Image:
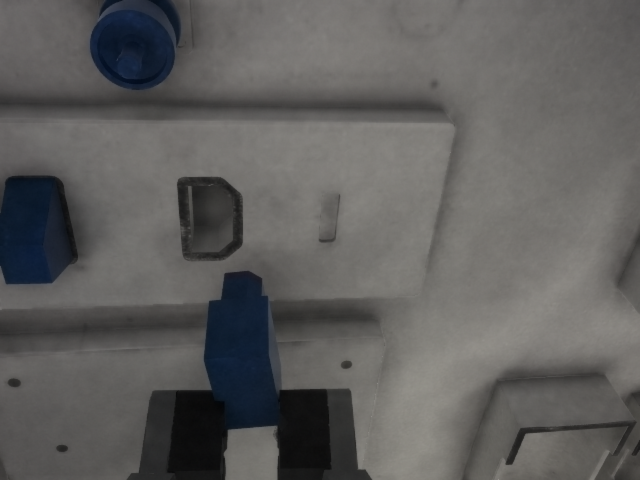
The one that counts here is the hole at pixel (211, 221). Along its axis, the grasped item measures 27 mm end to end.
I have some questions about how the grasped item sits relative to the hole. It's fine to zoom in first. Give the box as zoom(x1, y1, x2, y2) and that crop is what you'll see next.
zoom(100, 170, 400, 470)
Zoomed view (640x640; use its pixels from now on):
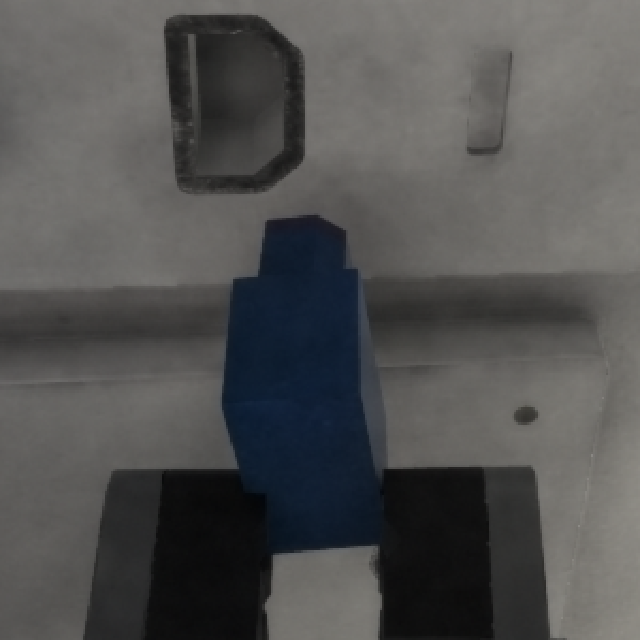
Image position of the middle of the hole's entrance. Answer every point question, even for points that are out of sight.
(237, 108)
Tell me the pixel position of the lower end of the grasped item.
(317, 279)
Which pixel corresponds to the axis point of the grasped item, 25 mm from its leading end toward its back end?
(303, 460)
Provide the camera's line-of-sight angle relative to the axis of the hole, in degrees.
34°
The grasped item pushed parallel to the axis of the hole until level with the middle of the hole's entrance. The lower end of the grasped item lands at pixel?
(313, 203)
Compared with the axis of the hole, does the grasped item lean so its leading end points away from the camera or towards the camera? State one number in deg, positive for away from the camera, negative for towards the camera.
-1
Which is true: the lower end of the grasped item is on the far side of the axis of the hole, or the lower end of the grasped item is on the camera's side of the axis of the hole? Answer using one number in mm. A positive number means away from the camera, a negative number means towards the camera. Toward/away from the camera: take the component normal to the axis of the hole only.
13
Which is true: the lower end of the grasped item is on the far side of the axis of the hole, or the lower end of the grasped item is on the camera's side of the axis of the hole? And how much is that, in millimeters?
Far side, 13 mm
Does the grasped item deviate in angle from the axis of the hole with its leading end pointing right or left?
Right
